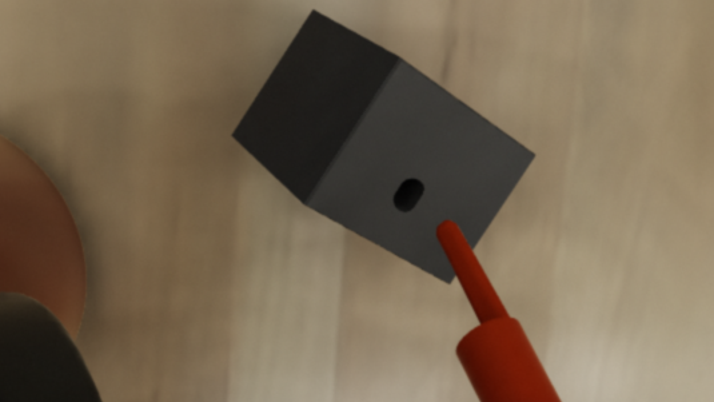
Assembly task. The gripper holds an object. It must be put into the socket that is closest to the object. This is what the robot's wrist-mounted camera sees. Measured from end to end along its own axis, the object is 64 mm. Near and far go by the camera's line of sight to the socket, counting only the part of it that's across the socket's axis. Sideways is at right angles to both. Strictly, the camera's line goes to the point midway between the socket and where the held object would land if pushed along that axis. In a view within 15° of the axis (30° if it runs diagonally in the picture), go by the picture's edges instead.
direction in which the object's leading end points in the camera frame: [-0.38, -0.72, 0.58]
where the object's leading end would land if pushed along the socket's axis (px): (378, 173)
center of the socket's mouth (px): (408, 194)
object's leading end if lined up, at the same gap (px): (474, 246)

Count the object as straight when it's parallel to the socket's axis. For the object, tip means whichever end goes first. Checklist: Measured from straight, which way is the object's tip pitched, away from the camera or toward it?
The tip is pitched 15° toward the camera.

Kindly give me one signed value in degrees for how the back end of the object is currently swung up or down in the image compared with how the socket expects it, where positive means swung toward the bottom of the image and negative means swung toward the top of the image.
+20°

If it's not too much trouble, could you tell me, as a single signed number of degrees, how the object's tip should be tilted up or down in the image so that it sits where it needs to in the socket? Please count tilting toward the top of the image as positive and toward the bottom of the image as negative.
-20°

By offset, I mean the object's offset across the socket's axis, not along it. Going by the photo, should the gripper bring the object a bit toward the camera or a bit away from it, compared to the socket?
A bit away from the camera, 7.6 mm.
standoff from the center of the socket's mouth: 22.0 mm
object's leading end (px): (443, 224)
